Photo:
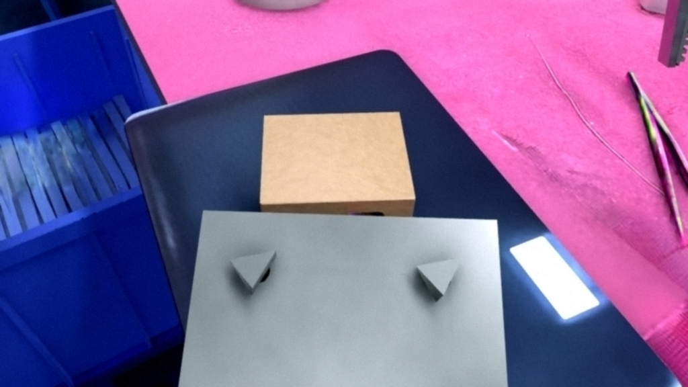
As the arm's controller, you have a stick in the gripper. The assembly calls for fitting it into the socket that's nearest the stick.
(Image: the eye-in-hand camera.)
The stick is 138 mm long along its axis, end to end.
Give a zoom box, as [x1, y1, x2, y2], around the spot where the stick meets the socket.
[290, 160, 410, 280]
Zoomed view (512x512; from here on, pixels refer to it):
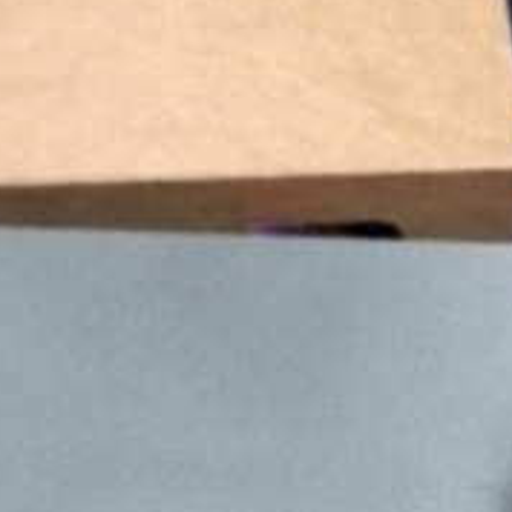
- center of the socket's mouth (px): x=340, y=254
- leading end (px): x=284, y=229
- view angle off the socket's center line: 51 degrees
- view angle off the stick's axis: 41 degrees

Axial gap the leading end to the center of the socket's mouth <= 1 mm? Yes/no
yes
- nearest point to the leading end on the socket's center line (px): x=340, y=258
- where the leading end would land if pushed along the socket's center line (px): x=283, y=224

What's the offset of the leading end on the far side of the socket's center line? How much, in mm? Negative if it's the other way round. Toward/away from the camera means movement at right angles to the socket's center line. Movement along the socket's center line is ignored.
-5.1

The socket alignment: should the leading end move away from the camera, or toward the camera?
away

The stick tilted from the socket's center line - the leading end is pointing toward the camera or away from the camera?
away

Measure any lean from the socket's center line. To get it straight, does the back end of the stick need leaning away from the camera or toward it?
Away from the camera
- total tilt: 11 degrees
